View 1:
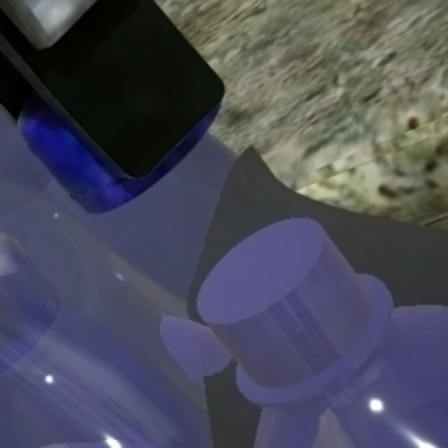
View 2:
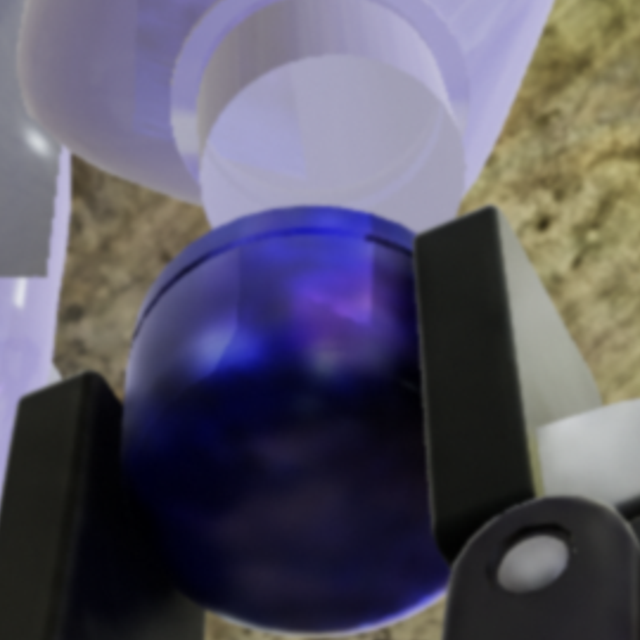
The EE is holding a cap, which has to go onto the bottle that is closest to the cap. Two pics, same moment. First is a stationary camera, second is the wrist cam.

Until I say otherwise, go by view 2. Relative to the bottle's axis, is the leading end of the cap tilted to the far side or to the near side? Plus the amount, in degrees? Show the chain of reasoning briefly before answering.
Leading end at [311, 357]
10 mm back along its center line: [312, 432]
If it were straight, that would be at [319, 424]
The difference has a component of 8.3 px to the far side
At about 10.56 px/mm, that's 8.3 / 10.56 = 0.8 mm
Its tail end leans asin(0.8 / 10) = 5° that way, so its leading end points to the near side
Answer: Near side, 5 deg

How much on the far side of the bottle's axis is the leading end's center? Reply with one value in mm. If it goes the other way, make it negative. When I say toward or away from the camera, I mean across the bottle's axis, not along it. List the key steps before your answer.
View 2: leading end at [311, 357], bottle at [333, 177]
View 1: leading end at [151, 149], bottle at [259, 269]
Let g be the gap along the axis, d the offset away from view 2's camera, and s the offset to the right in view 2
s ≈ -4.3 mm
In view 2 it looks 14.8 mm out along the axis: 0.45 g + 0.89 d + 0.02 s = 14.8
In view 1 it looks 27.0 mm out along the axis: 0.89 g + 0.03 d - 0.46 s = 27.0
Solving: g = 28.0 mm, d = 2.6 mm
Answer: +2.6

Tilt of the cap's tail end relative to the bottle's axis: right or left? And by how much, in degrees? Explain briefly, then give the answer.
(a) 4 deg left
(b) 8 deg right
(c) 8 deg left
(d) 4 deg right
Leading end at [311, 357]
10 mm back along its center line: [312, 432]
If it were straight, that would be at [319, 424]
The difference has a component of 8.6 px left
At about 12.42 px/mm, that's 8.6 / 12.42 = 0.7 mm
Its tail end leans asin(0.7 / 10) = 4° that way, so its leading end points right
Answer: a
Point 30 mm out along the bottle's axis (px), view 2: [360, 339]
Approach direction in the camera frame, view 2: [-0.03, -0.37, 0.93]
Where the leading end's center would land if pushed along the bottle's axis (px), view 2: [293, 204]
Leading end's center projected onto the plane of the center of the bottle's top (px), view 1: [242, 267]
